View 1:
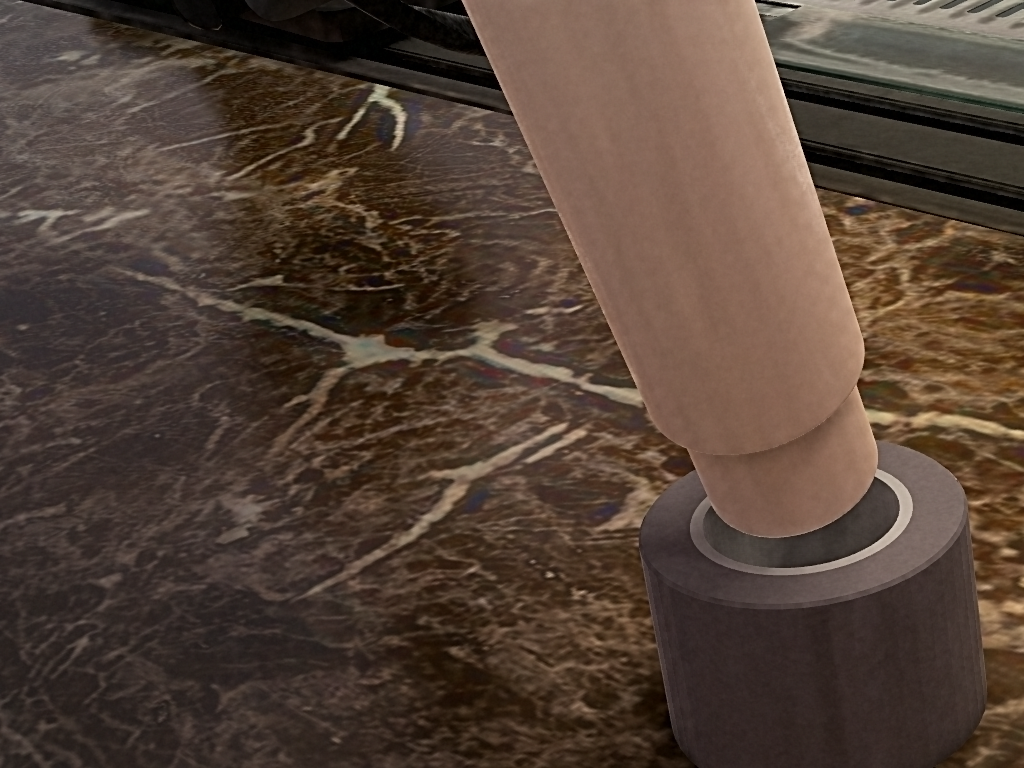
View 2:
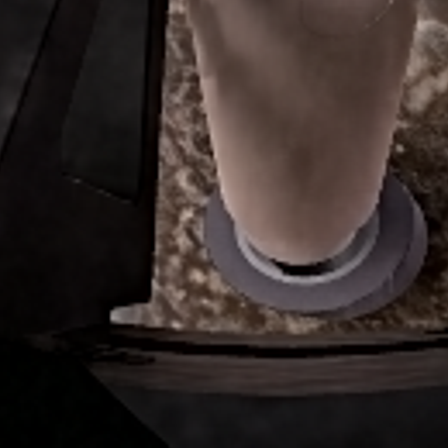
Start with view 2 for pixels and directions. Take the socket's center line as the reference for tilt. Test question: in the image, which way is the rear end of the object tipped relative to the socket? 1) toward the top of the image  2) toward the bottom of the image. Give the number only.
1
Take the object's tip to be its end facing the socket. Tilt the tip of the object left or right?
Right
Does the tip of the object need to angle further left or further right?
Further right
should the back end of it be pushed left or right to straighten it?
left
